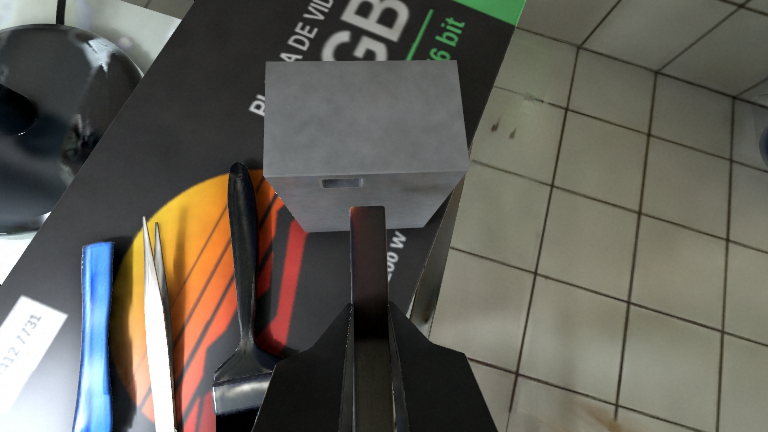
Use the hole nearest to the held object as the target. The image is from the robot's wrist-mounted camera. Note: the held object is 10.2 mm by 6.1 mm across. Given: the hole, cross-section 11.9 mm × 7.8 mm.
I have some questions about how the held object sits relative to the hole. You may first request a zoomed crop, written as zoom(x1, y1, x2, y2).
zoom(280, 120, 470, 310)
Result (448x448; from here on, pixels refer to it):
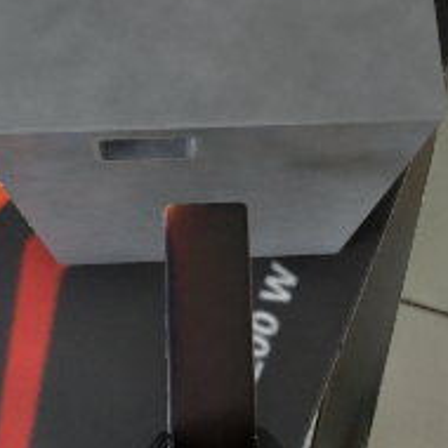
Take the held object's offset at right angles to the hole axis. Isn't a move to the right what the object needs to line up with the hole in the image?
No
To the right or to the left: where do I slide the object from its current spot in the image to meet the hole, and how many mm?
To the left, 7 mm
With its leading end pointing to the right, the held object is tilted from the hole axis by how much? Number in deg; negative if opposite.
1
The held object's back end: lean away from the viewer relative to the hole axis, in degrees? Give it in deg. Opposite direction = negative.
0
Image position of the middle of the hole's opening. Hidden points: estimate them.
x=147, y=149
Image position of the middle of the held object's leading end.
x=206, y=207
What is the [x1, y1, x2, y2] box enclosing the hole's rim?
[96, 137, 194, 160]
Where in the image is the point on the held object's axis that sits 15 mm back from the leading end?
x=209, y=328
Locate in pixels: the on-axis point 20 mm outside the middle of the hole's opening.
x=152, y=305
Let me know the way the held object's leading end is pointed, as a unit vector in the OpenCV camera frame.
[-0.04, -0.97, 0.24]
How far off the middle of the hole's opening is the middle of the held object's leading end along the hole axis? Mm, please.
8 mm
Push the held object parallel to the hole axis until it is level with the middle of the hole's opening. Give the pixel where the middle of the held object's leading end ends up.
x=203, y=145
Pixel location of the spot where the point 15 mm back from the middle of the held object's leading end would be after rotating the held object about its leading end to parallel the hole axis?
x=212, y=327
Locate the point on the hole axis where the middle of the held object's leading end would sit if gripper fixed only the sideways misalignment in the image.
x=149, y=211
